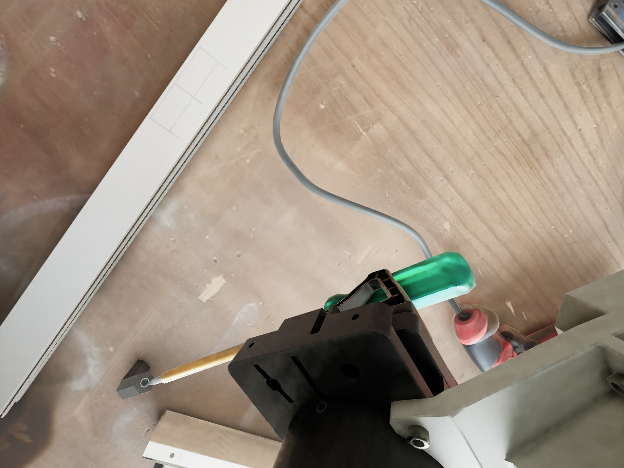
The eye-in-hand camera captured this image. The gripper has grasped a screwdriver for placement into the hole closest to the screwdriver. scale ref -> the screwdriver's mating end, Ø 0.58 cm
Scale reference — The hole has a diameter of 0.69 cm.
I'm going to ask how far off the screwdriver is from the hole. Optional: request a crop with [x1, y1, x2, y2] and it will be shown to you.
[110, 340, 210, 440]
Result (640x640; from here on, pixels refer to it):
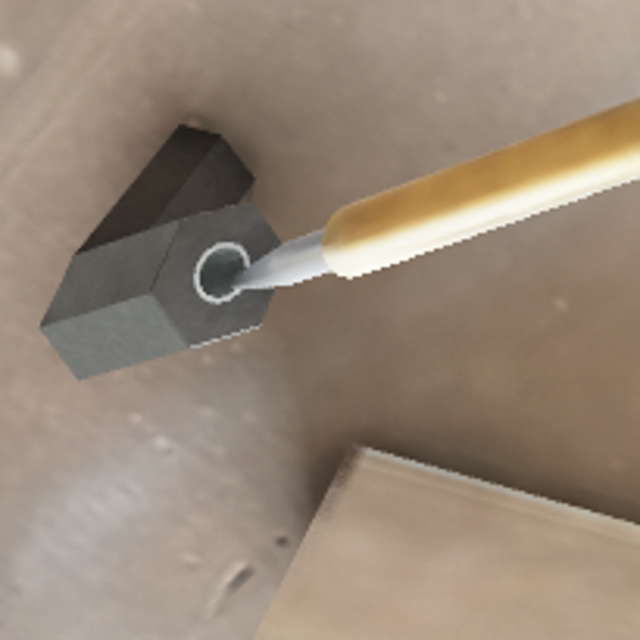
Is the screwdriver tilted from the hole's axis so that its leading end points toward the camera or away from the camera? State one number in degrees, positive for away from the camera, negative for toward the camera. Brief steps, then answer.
If it were straight, the screwdriver would be seen about 29° from end-on
It's seen about 33° from end-on
Its back end leans 33 - 29 = 4° away from the camera, so its leading end points toward the camera
Final answer: -4
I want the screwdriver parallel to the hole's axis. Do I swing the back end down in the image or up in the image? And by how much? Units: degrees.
Down, 2°
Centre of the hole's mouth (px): [222, 272]
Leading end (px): [236, 282]
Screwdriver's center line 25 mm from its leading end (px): [347, 242]
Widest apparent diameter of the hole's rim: 54 px
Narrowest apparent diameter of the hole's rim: 43 px
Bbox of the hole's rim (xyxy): [198, 246, 245, 298]
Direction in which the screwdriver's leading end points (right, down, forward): [-0.84, 0.42, 0.34]
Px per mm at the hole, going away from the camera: 7.2
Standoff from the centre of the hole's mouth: 2.3 mm
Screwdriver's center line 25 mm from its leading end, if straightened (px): [336, 251]
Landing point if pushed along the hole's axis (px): [228, 284]
